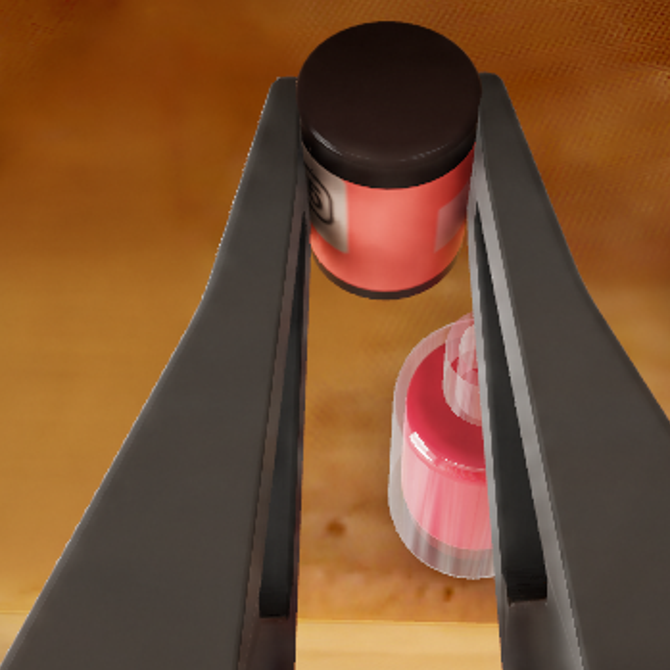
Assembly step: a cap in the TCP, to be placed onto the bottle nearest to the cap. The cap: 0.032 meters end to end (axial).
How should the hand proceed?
Tilt the cap's back end 3° farther from the camera, pivoting on its lower end. Move the cap 15.7 mm right and 10.2 mm closer to the camera. Then push it straight on.
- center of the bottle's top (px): (491, 347)
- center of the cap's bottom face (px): (386, 231)
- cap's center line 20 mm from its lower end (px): (388, 146)
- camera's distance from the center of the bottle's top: 15.8 cm
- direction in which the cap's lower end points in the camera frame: [-0.08, 0.61, 0.79]
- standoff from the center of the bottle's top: 12.6 mm
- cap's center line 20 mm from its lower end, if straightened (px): (385, 138)
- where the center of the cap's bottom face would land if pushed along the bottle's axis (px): (386, 281)
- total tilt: 4°
